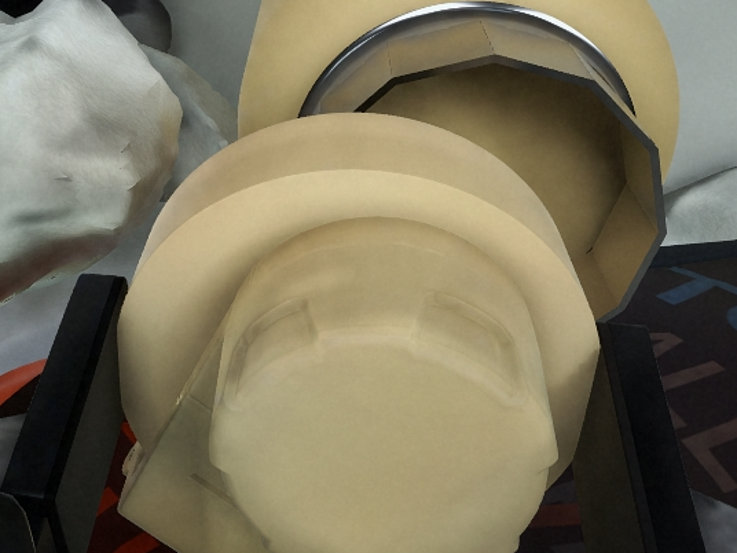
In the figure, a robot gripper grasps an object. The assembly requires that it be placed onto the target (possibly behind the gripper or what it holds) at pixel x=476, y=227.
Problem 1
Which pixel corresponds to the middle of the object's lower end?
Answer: x=348, y=307
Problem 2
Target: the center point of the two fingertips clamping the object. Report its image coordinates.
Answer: x=351, y=305
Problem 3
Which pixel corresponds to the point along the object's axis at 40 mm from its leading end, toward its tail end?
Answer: x=346, y=491
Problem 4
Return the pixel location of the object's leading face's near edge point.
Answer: x=312, y=112
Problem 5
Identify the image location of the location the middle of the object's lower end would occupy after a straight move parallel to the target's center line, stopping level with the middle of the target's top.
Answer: x=346, y=253
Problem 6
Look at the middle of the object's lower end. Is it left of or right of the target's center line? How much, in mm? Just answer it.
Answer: left, 23 mm
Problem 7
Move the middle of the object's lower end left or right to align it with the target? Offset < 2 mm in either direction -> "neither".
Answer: right
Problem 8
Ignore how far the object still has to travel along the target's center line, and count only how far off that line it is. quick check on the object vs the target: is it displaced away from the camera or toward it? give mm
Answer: away from the camera, 2 mm
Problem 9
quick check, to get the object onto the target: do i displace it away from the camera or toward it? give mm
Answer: toward the camera, 2 mm
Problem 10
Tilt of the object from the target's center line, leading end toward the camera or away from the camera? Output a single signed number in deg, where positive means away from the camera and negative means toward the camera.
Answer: 0
